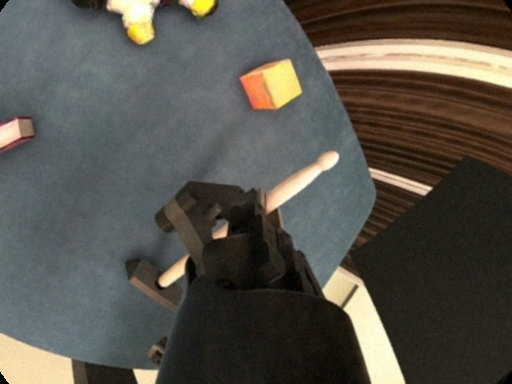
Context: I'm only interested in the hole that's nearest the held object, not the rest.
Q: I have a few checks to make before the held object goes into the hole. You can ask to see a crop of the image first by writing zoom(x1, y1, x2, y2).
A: zoom(110, 240, 210, 340)
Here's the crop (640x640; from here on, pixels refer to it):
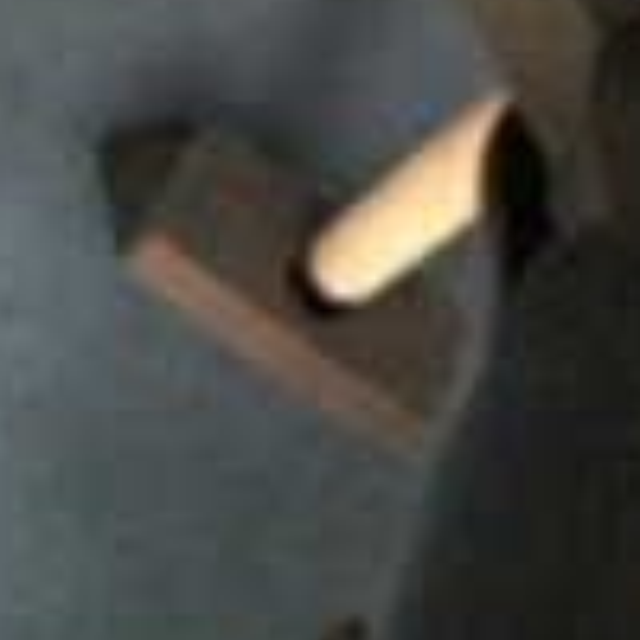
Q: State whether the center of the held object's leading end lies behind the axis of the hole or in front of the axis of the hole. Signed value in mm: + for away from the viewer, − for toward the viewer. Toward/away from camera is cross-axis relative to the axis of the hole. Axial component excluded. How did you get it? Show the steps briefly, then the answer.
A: Leading end at [337, 270], hole at [320, 282]
Gap along the axis ≈ 0.9 mm
Pushed straight in, it lands at [334, 272]
Its miss has a component of 17.6 px away from the viewer
Scale that way ≈ 3.73 px/mm
Offset = 17.6 / 3.73 = 4.7 mm
So: 4.7
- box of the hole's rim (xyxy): [284, 244, 354, 320]
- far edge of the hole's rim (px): [344, 265]
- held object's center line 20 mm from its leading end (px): [390, 233]
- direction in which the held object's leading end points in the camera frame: [-0.75, 0.60, 0.29]
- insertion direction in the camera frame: [-0.76, 0.60, 0.26]
